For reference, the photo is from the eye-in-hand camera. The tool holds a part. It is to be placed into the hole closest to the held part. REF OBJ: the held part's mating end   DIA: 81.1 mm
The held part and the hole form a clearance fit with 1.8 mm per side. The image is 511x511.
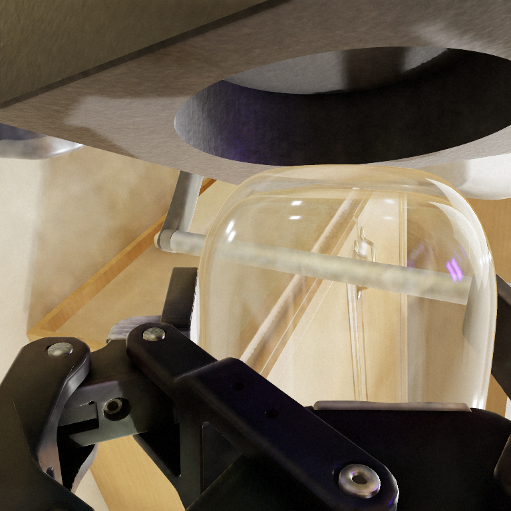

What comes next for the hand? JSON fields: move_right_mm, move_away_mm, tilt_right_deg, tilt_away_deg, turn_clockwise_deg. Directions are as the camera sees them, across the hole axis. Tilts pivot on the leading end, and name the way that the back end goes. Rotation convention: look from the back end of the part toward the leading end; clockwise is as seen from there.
{"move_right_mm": 1.5, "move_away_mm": -23.1, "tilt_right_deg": 5, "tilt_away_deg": -6, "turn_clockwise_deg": 0}
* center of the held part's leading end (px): (344, 173)
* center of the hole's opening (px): (347, 125)
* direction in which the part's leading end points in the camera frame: [0.03, -1.00, -0.05]
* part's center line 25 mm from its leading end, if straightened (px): (348, 259)
